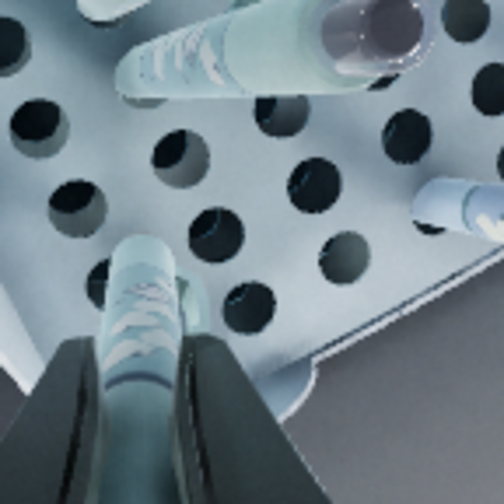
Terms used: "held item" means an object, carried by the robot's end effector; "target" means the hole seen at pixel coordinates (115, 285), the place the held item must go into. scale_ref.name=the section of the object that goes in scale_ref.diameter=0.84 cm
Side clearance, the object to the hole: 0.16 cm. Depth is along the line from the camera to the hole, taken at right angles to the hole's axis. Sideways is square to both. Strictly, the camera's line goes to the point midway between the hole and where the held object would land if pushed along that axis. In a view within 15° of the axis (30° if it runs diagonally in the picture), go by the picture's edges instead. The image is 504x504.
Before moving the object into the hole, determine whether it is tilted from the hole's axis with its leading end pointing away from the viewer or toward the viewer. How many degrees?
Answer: away, 6°

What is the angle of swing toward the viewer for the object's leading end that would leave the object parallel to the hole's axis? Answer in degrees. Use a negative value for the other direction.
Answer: 6

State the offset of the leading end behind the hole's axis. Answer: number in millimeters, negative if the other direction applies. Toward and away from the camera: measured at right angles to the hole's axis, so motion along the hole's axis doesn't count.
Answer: -4.8

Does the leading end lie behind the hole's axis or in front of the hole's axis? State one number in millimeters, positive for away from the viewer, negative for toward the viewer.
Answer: -4.8

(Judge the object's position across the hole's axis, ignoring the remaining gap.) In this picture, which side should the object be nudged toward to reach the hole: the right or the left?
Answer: It should be nudged toward the left.
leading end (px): [142, 250]
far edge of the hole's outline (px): [127, 311]
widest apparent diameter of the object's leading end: 43 px
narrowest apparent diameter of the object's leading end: 41 px
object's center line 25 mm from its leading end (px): [141, 280]
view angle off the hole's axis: 18°
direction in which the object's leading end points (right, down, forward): [-0.01, 0.00, 1.00]
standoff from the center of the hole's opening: 1.7 mm
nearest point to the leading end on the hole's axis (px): [116, 288]
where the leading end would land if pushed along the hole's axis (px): [141, 248]
